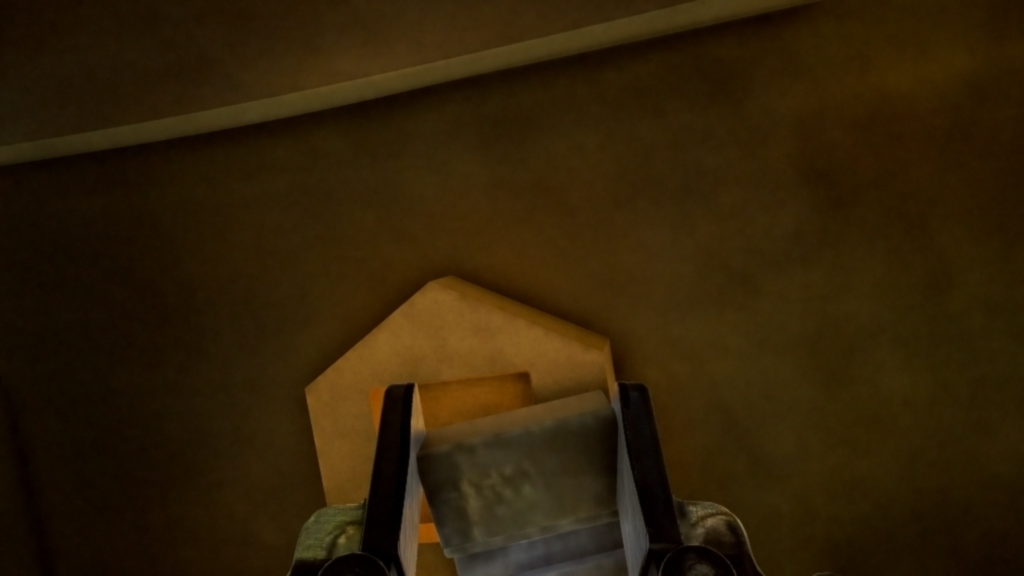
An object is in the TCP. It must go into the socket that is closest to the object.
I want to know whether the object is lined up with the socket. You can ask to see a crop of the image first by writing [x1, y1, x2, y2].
[280, 6, 850, 576]
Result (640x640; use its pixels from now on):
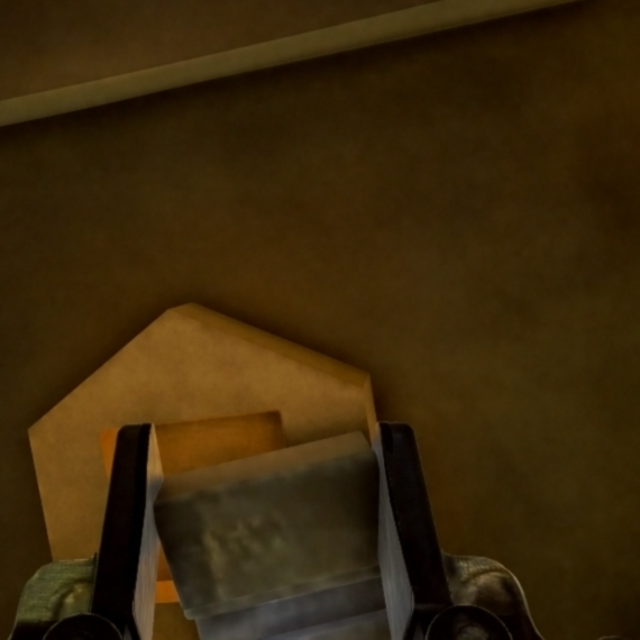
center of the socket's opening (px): x=202, y=510
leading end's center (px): x=284, y=547
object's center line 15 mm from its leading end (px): x=287, y=578
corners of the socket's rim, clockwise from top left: x=98, y=430, x=279, y=408, x=310, y=594, x=130, y=604
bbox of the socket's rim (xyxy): [98, 408, 310, 604]
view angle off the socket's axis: 27°
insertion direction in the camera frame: [0.22, -0.11, 0.97]
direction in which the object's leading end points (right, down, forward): [-0.01, -0.07, 1.00]
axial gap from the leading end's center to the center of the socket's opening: 10.4 mm
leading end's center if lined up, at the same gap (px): x=188, y=527
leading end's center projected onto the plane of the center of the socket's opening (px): x=292, y=528
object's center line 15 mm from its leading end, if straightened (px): x=269, y=580
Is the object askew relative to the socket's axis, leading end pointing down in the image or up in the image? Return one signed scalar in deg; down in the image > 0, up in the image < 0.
2
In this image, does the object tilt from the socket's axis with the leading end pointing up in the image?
no
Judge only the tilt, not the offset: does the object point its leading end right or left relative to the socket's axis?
left
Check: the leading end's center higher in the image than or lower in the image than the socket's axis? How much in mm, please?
lower, 2.5 mm
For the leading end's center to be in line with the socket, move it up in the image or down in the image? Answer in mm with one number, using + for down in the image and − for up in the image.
-2.5
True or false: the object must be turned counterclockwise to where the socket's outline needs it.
False
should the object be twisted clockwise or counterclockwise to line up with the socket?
clockwise
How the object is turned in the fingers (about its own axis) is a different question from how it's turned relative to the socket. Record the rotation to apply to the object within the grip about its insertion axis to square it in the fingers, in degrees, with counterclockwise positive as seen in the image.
-13°
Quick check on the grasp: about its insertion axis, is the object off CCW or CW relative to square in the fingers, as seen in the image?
CCW
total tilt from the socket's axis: 13°
